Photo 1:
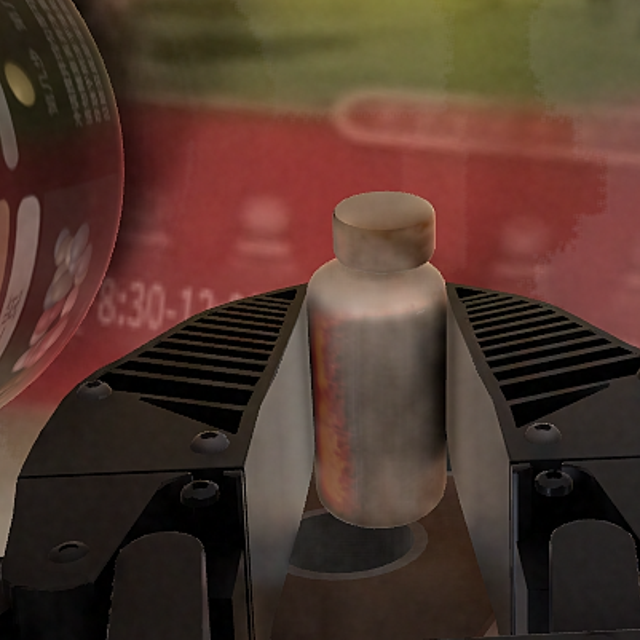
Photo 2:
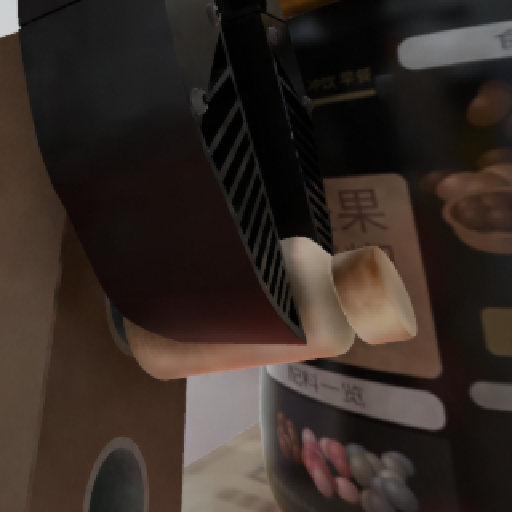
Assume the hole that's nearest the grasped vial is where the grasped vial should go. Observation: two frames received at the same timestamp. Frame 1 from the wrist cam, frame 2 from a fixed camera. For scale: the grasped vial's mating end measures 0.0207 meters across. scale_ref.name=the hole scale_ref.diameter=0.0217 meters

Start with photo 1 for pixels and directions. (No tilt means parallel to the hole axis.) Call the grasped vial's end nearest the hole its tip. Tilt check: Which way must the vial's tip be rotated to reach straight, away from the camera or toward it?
The tip must be rotated 14° toward the camera.
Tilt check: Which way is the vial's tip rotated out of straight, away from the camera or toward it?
The tip is rotated 14° away from the camera.
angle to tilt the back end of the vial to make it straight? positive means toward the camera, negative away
-14°
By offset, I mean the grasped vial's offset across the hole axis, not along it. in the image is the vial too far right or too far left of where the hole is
too far right
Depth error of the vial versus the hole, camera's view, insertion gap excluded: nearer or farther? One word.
farther
